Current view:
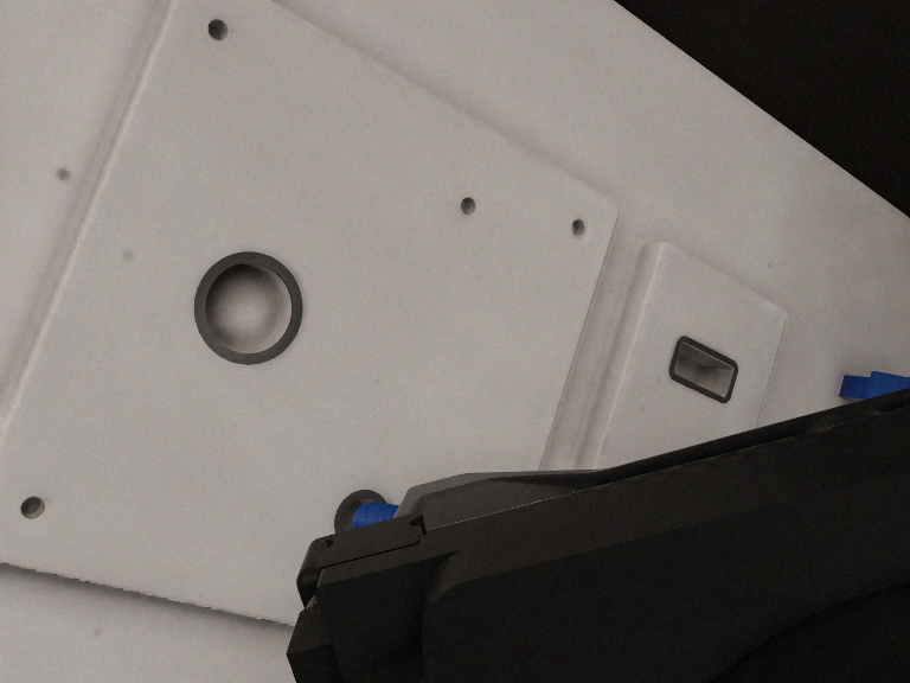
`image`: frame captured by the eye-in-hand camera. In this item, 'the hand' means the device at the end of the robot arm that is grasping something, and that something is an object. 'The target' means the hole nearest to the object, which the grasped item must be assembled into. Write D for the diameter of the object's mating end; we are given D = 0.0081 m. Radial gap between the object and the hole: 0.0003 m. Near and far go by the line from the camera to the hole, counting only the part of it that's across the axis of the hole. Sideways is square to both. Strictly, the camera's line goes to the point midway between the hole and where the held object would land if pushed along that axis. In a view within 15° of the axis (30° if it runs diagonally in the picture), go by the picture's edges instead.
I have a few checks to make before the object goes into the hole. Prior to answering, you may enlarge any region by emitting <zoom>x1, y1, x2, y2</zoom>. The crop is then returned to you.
<zoom>290, 460, 410, 580</zoom>
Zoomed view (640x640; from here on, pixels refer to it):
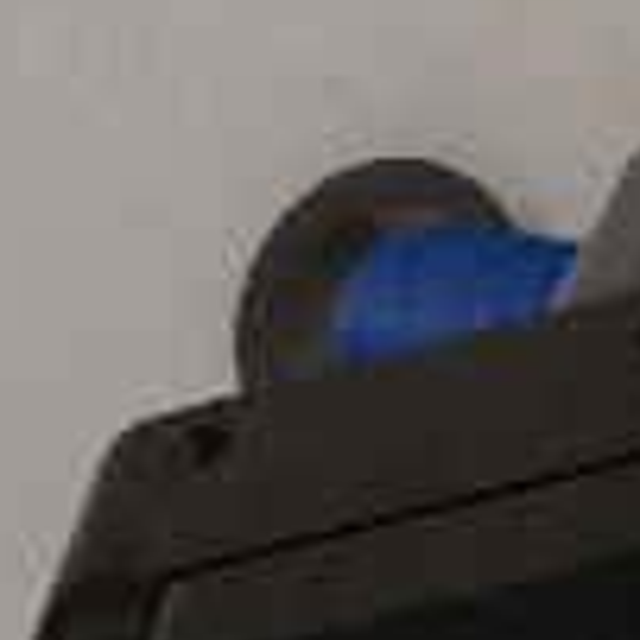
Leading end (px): (423, 331)
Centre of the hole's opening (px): (386, 321)
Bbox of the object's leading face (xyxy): [330, 221, 513, 441]
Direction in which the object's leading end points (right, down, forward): [-0.62, 0.06, 0.79]
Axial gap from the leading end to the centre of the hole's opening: 3.4 mm
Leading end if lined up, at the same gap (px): (426, 340)
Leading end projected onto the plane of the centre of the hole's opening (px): (383, 312)
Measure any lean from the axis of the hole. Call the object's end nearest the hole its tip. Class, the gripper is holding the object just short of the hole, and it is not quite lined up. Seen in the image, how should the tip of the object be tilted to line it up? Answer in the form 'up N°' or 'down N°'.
up 8.3°
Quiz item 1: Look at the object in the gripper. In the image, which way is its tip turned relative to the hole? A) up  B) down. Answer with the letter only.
B
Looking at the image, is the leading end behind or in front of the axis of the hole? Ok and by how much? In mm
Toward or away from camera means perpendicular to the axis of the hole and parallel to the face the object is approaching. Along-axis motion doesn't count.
In front, 0.3 mm
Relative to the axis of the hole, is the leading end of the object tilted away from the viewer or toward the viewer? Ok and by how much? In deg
Toward, 2.8 degrees
